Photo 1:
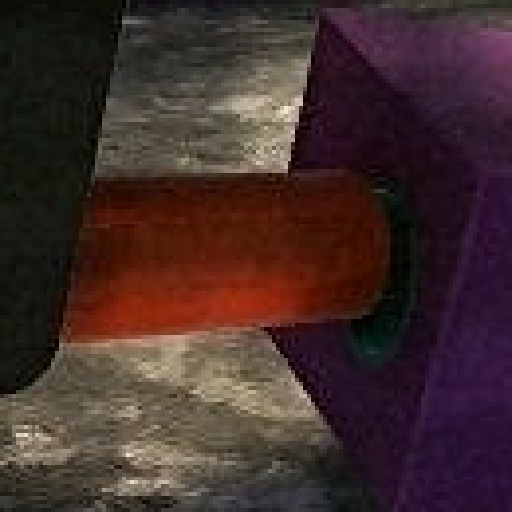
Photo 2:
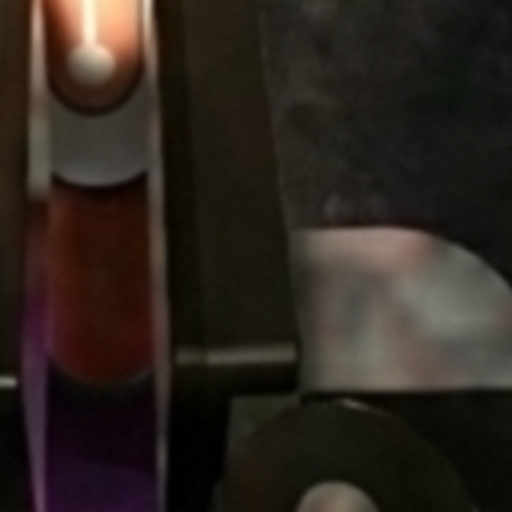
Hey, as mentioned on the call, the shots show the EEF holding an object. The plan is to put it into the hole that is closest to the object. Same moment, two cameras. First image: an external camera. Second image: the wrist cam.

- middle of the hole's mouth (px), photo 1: (376, 271)
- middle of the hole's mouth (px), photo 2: (97, 331)
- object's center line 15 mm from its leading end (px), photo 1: (157, 256)
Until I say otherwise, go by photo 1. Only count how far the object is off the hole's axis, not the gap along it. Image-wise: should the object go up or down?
Down
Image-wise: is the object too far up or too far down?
Too far up
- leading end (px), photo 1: (352, 244)
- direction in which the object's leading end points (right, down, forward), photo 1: [0.80, -0.13, 0.59]
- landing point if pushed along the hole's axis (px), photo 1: (379, 246)
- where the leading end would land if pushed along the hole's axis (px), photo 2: (101, 349)
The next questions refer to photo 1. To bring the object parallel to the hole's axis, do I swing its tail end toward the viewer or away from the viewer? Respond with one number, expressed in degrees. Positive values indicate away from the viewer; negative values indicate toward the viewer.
+9
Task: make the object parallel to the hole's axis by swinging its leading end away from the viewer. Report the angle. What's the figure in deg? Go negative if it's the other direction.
-9
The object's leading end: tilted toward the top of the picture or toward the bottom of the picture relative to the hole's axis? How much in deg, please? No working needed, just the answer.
6° up
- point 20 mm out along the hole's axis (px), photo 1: (96, 254)
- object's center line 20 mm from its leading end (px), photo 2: (99, 172)
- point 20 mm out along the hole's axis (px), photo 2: (136, 183)
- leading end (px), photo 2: (105, 336)
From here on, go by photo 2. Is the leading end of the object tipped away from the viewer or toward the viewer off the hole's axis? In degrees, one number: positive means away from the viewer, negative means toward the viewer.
-1
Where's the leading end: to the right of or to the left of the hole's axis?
right
